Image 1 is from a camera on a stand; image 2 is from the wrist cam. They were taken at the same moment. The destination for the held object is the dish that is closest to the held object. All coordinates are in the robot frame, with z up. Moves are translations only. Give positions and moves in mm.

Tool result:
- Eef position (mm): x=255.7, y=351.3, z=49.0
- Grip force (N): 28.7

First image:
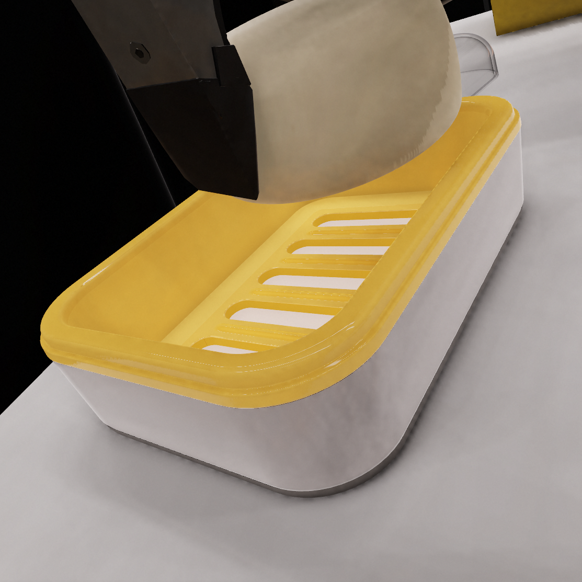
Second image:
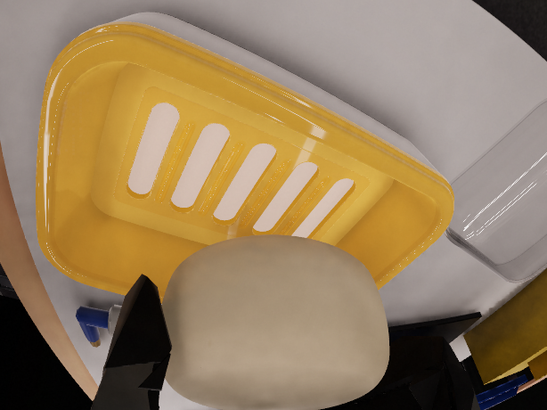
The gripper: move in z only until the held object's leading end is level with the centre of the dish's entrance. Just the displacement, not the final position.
x=0.0, y=0.0, z=-9.0
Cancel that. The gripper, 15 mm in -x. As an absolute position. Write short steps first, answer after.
Now at x=255.7, y=351.3, z=49.0
Move by x=-15.0, y=0.0, z=0.0
x: 255.7 - 15.0 = 240.7
y: 351.3 + 0.0 = 351.3
z: 49.0 + 0.0 = 49.0
=> x=240.7, y=351.3, z=49.0
